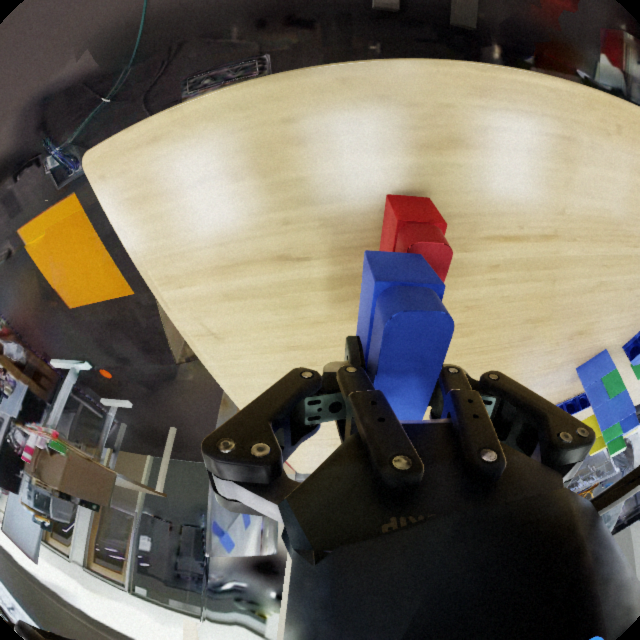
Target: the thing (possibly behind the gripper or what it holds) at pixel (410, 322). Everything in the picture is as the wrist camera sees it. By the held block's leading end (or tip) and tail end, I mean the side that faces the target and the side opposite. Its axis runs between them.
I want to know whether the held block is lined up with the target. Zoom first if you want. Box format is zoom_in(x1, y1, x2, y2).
zoom_in(250, 210, 560, 520)
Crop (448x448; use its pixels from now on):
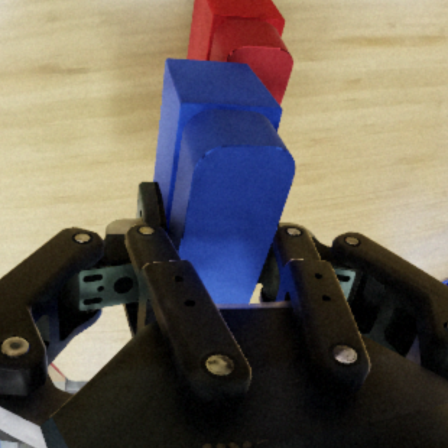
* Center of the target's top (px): (231,162)
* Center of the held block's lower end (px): (186,200)
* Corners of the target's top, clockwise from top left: (227,44), (299,50), (231,236), (182,237)
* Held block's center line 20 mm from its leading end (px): (193,231)
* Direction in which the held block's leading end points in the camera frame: [0.02, -0.53, 0.85]
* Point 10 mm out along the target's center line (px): (236,179)
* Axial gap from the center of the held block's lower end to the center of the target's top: 0.0169 m
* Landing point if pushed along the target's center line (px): (182,171)
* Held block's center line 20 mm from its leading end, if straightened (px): (191,239)

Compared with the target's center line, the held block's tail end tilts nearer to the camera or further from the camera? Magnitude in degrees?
14 degrees nearer

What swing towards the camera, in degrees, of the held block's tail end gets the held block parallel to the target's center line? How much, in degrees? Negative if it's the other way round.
-14

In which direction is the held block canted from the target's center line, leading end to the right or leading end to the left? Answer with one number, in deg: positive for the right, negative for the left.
-4

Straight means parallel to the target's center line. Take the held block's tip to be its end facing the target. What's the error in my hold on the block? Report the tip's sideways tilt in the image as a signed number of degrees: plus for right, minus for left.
-4°

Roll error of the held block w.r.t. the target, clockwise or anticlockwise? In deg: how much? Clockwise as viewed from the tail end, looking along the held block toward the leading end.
1 degree clockwise
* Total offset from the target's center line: 0.0230 m
